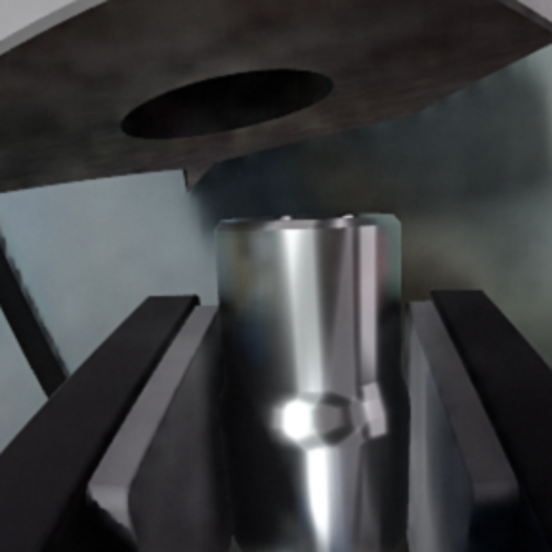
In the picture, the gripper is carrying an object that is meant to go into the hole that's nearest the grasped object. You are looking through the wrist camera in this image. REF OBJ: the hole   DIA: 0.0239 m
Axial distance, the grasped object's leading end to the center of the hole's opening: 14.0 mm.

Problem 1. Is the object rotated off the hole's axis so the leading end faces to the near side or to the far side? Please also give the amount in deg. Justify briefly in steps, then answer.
If it were straight, the object would be seen about 88° from end-on
It's seen about 92° from end-on
Its back end leans 92 - 88 = 4° to the far side, so its leading end points to the near side
So: 4 degrees to the near side
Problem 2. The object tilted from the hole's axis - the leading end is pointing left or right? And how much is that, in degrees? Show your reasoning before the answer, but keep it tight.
Leading end at (306, 216)
30 mm back along its center line: (317, 473)
If it were straight, that would be at (360, 475)
The difference has a component of 41.4 px left
At about 8.47 px/mm, that's 41.4 / 8.47 = 4.9 mm
Its back end leans asin(4.9 / 30) = 9° that way, so its leading end points right
So: 9 degrees right
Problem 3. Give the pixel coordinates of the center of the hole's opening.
(227, 107)
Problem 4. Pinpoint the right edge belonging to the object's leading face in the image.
(398, 214)
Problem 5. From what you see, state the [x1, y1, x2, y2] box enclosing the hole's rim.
[120, 69, 332, 139]
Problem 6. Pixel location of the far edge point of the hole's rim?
(235, 129)
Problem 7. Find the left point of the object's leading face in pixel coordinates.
(214, 221)
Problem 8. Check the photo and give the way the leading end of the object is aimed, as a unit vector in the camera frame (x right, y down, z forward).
[-0.02, -0.97, -0.24]
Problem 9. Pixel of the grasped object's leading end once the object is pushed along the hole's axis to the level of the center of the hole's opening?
(281, 91)
